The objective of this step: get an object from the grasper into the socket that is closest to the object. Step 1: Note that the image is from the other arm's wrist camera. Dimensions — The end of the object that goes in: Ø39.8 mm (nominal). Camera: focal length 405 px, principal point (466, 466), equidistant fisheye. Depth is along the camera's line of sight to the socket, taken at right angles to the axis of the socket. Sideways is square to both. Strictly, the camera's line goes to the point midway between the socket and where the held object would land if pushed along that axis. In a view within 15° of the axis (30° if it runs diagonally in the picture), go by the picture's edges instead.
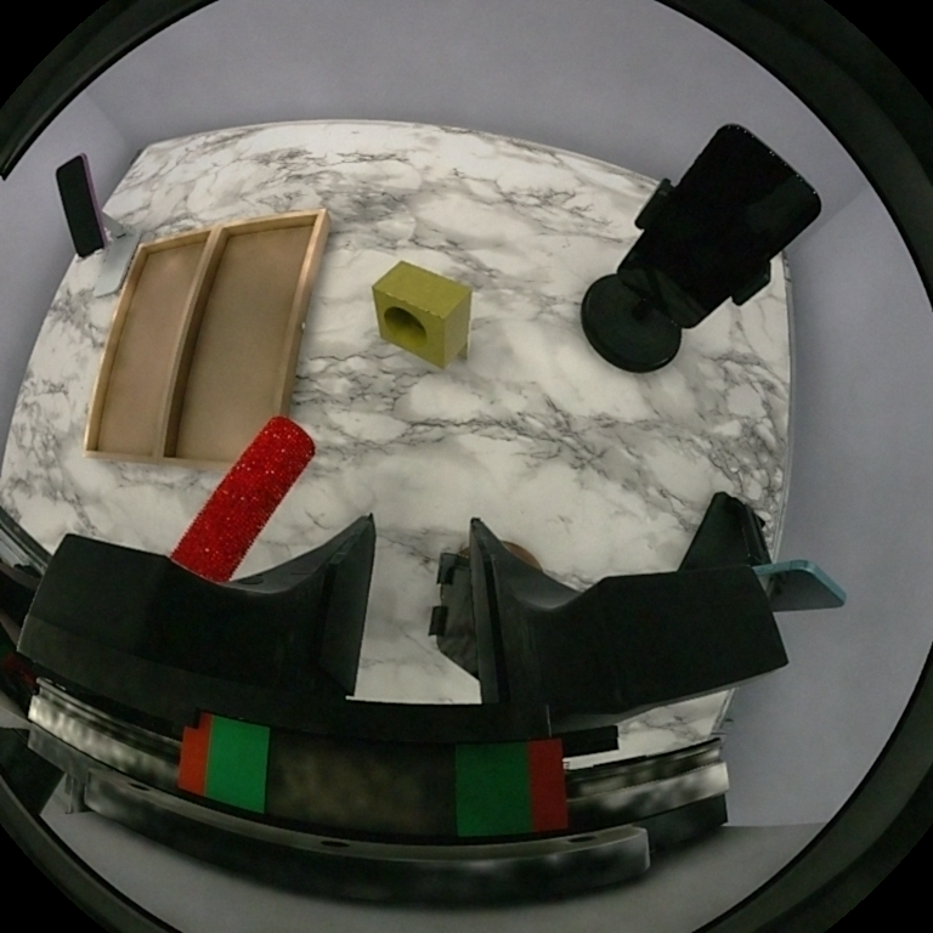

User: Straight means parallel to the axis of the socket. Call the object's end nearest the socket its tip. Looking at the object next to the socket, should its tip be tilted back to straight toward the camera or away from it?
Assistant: Its tip should be tilted back toward the camera.

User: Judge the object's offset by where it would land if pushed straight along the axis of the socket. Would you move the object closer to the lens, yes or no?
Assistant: Yes

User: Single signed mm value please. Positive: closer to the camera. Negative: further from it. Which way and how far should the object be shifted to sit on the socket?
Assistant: 12

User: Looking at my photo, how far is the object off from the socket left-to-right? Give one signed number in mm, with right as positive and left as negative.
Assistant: -9 mm

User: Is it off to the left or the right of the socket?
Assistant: left
